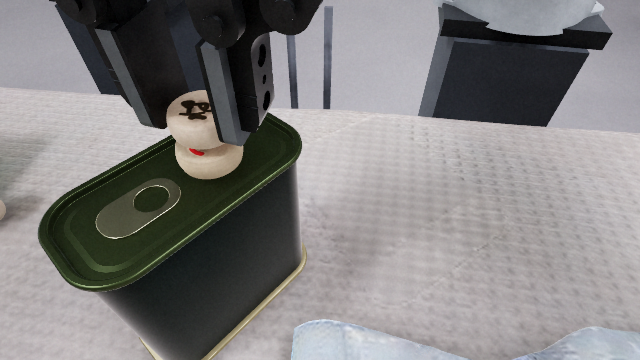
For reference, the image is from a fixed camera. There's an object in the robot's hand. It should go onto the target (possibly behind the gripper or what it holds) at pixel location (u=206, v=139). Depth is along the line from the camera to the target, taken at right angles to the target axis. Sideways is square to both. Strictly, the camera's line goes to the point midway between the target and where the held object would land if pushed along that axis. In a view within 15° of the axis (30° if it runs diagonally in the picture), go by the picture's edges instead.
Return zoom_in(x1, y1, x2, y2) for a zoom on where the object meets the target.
zoom_in(130, 60, 260, 190)
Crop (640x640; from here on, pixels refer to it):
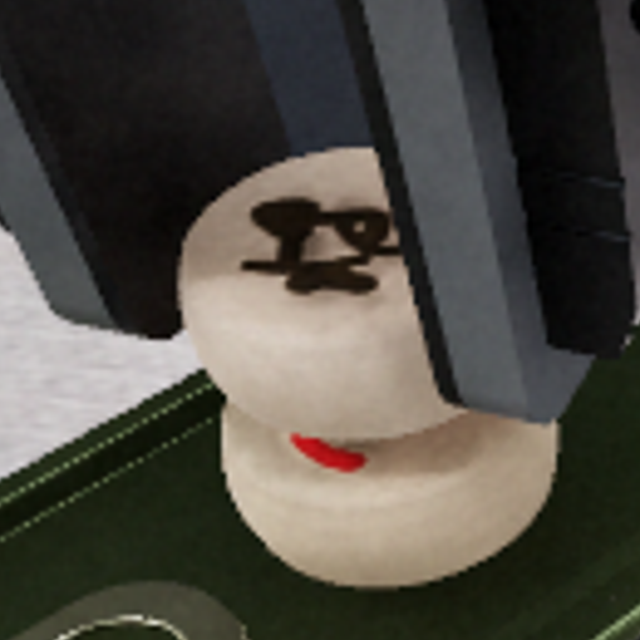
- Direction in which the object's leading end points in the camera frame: [-0.03, 0.68, 0.73]
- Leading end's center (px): (377, 343)
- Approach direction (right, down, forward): [0.00, 0.68, 0.74]
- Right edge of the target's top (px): (532, 352)
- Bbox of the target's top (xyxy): [218, 293, 536, 498]
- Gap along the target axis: 2.7 mm
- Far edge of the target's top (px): (351, 299)
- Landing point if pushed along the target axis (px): (385, 371)
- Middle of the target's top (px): (378, 390)
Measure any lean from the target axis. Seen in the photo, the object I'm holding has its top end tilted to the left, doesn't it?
No
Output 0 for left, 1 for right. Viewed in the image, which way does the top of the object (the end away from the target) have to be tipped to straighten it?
0
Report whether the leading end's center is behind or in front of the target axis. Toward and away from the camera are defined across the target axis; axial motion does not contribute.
Behind
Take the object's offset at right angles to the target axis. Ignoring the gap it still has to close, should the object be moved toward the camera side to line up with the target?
Yes
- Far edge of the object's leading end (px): (350, 254)
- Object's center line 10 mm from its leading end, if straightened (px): (345, 233)
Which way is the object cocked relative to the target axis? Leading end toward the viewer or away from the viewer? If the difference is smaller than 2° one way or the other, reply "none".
none
